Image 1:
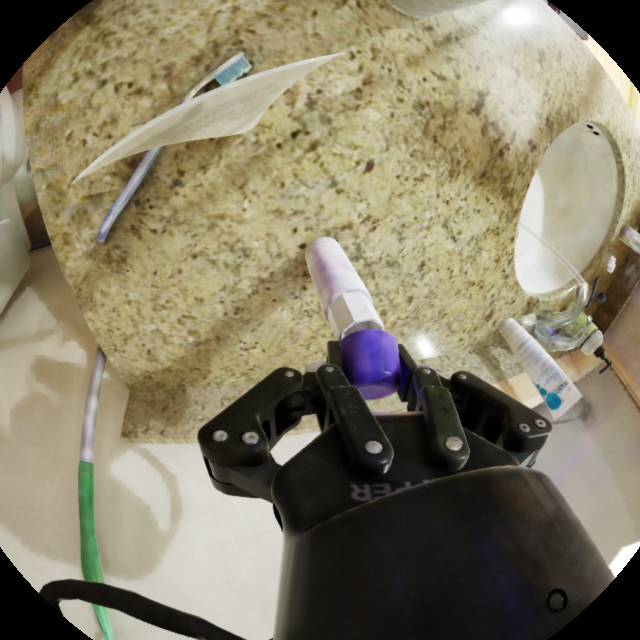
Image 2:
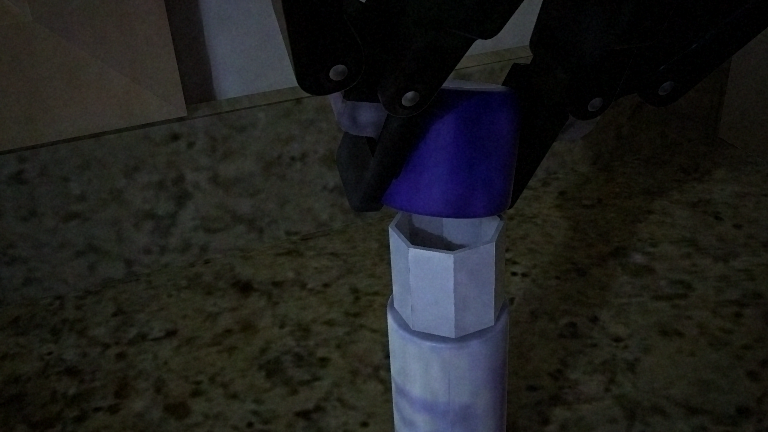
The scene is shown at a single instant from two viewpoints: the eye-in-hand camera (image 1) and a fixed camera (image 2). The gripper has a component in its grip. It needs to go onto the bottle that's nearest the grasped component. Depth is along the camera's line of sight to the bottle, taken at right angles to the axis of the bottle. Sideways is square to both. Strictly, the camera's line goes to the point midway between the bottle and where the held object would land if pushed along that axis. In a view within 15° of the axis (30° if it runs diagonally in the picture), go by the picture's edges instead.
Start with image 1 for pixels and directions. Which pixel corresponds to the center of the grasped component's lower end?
(367, 344)
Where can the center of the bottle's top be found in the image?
(361, 337)
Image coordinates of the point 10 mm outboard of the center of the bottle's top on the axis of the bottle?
(366, 348)
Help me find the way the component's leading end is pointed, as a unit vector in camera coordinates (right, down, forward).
[0.02, -0.81, 0.58]
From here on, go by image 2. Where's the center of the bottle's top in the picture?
(446, 222)
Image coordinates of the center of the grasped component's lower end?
(440, 203)
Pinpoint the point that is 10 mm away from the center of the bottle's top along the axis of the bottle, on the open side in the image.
(446, 189)
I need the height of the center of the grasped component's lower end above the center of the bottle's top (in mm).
6 mm
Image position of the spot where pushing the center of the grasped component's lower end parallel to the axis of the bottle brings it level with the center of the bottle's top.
(441, 223)
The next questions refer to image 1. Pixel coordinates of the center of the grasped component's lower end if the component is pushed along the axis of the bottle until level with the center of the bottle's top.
(364, 336)
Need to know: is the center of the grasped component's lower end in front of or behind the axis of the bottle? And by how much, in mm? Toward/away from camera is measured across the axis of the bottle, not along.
Behind, 1 mm
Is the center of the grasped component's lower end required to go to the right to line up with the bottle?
No
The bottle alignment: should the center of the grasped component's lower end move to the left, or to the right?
Left
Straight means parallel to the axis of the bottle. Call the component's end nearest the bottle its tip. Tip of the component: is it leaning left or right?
Right.
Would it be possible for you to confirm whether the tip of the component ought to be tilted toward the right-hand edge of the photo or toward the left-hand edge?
It ought to be tilted toward the left-hand edge.
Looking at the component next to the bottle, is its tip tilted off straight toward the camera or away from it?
Its tip is tilted off toward the camera.
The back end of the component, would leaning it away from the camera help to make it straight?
No
